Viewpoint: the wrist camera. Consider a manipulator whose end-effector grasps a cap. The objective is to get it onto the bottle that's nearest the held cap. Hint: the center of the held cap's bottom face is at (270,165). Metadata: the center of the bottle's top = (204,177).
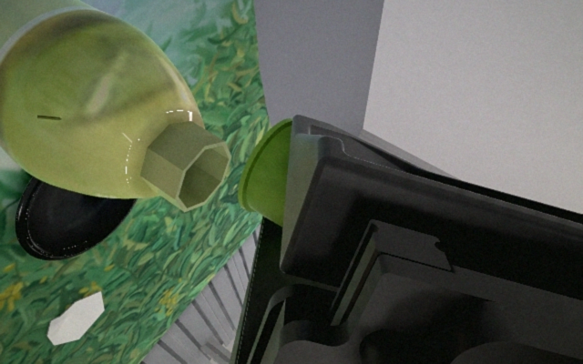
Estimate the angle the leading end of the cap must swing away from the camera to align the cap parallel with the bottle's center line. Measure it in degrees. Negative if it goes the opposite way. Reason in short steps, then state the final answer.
If it were straight, the cap would be seen about 67° from end-on
It's seen about 67° from end-on
Its back end leans 67 - 67 = 0°
Final answer: 0

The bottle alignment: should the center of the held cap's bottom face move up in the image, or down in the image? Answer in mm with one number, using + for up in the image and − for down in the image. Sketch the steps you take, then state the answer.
Leading end at (270,165), bottle at (204,177)
Gap along the axis ≈ 17.3 mm
Pushed straight on, it lands at (229,140)
Its miss has a component of 44.4 px up in the image
Scale that way ≈ 3.03 px/mm
Offset = 44.4 / 3.03 = 14.7 mm
Final answer: -14.7

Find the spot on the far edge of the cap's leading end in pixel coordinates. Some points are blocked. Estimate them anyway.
(285,176)

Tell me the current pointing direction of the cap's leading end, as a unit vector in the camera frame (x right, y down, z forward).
[-0.81, -0.47, 0.34]

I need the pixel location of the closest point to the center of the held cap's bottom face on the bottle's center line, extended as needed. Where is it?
(245,203)

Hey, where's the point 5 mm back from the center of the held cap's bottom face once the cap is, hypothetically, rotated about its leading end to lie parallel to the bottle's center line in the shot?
(283,172)
